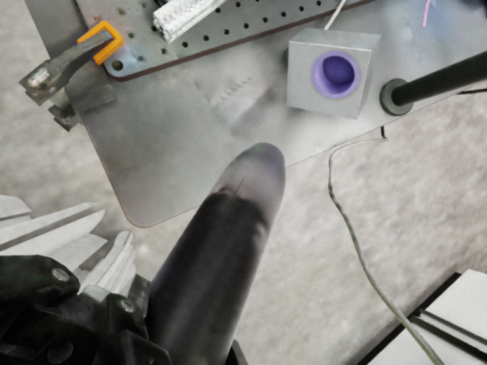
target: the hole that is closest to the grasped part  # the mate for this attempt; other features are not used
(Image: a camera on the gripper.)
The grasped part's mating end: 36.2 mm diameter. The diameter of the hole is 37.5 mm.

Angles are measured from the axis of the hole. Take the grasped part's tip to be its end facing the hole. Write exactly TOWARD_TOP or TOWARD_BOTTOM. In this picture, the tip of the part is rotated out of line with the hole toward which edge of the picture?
TOWARD_BOTTOM
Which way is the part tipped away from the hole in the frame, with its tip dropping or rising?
dropping
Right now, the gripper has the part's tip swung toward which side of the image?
Left
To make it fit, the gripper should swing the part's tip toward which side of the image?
Right
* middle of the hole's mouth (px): (334, 75)
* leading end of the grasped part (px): (266, 157)
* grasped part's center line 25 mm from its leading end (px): (255, 180)
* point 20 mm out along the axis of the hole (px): (328, 83)
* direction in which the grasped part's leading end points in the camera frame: [0.33, -0.61, 0.72]
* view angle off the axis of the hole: 26°
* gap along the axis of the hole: 146 mm
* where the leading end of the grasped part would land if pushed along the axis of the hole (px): (331, 74)
